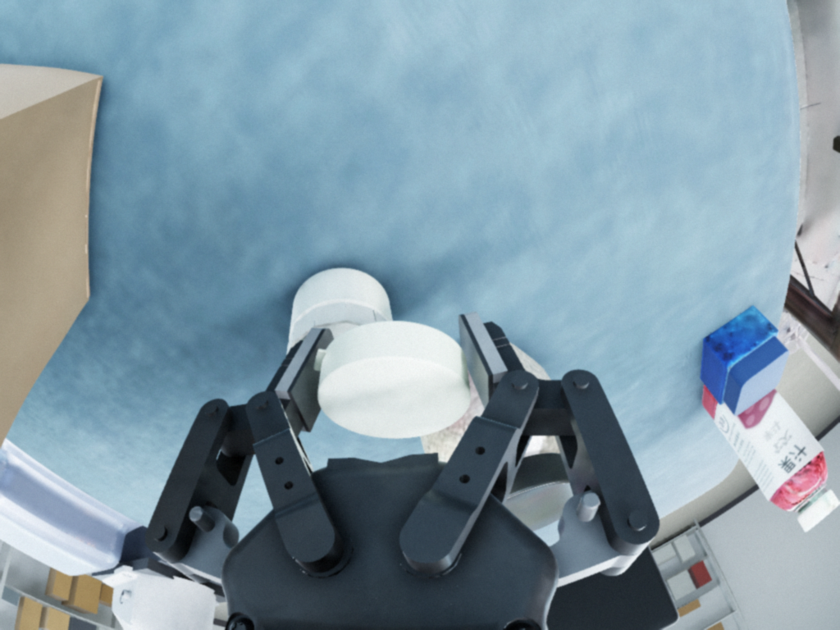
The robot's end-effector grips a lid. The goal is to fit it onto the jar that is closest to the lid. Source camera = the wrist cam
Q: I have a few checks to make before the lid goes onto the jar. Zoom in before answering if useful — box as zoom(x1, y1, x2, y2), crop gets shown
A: zoom(240, 160, 630, 550)
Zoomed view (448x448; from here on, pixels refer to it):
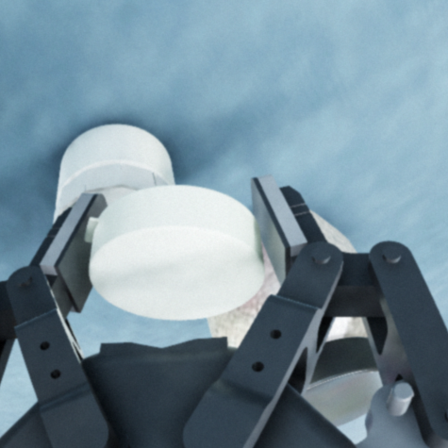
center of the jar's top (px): (118, 236)
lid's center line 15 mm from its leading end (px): (176, 279)
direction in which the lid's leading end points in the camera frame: [-0.03, -0.72, 0.69]
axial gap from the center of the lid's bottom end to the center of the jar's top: 2.6 cm
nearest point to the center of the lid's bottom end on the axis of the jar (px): (120, 287)
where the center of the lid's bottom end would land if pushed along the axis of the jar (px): (168, 189)
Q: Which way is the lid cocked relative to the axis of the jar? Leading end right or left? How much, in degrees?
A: right, 7.6°
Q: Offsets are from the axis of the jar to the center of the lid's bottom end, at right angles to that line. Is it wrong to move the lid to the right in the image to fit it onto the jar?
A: Yes
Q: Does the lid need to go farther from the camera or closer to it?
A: Farther from the camera, by 21 mm.
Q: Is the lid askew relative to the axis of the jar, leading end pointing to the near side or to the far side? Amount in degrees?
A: near side, 8.9°
